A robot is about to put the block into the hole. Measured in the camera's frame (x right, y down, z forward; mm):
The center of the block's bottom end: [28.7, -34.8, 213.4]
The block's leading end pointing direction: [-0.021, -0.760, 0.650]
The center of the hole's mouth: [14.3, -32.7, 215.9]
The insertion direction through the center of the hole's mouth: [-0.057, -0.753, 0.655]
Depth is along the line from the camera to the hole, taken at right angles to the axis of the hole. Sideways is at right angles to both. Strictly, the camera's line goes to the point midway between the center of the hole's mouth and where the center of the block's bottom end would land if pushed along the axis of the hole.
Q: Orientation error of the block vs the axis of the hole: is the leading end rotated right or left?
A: Right
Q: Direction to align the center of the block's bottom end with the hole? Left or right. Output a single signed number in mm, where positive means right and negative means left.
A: -14.7
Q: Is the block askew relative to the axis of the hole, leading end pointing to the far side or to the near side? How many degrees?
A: 0 degrees
